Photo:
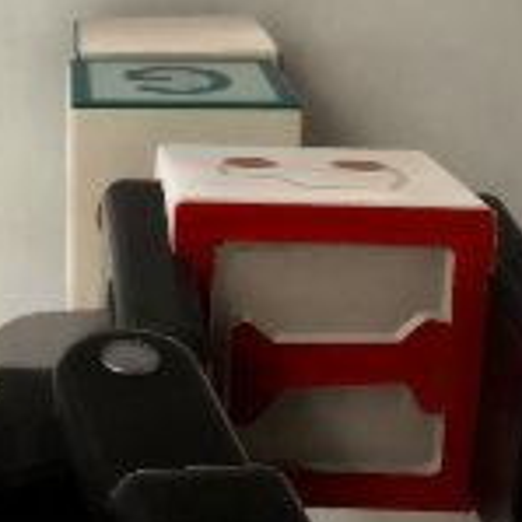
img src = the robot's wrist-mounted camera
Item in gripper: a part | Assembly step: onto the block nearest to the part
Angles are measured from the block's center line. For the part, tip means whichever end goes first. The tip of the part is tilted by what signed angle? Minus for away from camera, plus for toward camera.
-4.3°

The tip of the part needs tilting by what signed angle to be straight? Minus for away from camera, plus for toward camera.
+4.3°

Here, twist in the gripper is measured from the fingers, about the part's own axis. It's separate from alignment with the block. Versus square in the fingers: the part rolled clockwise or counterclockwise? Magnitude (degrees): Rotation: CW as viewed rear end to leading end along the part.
1.2° counterclockwise
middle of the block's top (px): (185, 218)
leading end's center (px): (284, 275)
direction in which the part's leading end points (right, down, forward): [0.05, -0.15, 0.99]
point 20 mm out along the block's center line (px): (198, 269)
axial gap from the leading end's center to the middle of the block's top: 25.0 mm
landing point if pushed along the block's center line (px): (257, 209)
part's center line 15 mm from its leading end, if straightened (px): (304, 324)
